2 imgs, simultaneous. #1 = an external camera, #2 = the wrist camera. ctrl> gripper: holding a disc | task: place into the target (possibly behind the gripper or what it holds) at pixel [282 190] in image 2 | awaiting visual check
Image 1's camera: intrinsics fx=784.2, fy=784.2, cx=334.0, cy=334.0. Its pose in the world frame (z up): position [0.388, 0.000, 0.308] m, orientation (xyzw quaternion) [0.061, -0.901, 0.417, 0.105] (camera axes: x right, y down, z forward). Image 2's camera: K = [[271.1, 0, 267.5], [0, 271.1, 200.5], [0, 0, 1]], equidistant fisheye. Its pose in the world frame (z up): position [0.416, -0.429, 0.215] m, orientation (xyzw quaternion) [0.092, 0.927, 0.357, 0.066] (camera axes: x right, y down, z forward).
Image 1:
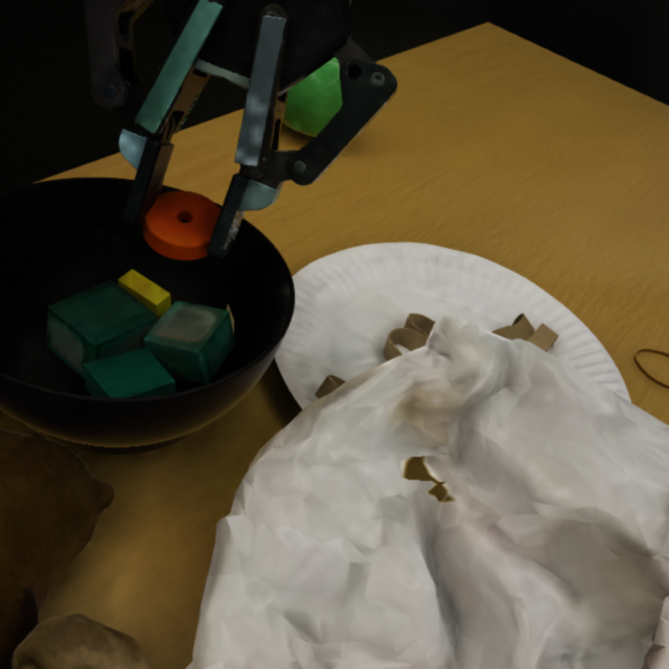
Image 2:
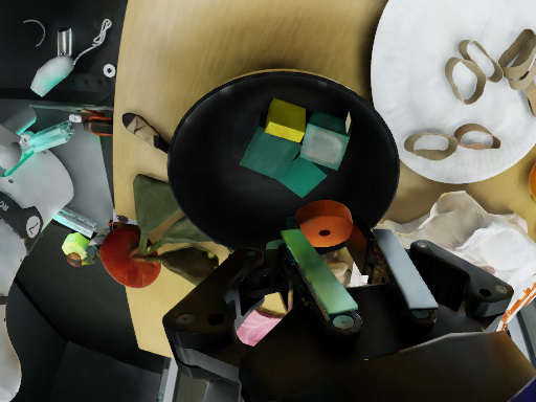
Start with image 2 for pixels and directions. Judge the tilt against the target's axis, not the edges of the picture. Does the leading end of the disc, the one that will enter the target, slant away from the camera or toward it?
toward
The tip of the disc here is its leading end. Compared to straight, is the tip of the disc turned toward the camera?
Yes
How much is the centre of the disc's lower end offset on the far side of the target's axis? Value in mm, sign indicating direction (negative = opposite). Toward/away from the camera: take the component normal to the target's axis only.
-2.2
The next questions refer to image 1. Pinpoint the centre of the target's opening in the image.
[120, 273]
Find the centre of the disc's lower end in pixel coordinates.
[182, 233]
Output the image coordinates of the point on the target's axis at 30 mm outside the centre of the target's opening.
[125, 221]
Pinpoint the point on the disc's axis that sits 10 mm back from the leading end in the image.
[184, 217]
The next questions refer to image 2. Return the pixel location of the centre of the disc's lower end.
[322, 217]
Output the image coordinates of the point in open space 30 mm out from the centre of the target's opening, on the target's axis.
[281, 221]
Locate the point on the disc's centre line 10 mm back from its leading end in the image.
[323, 231]
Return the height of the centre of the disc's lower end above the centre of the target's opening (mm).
30.9
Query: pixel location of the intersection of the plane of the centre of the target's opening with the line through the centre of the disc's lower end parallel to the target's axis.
[318, 186]
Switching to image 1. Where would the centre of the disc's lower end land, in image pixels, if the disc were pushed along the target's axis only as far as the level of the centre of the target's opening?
[174, 285]
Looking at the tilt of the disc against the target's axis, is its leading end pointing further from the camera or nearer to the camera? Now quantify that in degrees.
9° further
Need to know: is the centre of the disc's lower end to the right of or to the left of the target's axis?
Right
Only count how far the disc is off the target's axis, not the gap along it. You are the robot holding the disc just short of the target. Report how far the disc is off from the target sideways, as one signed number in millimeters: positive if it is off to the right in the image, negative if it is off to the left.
+25.9 mm
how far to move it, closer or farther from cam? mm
farther, 3.9 mm
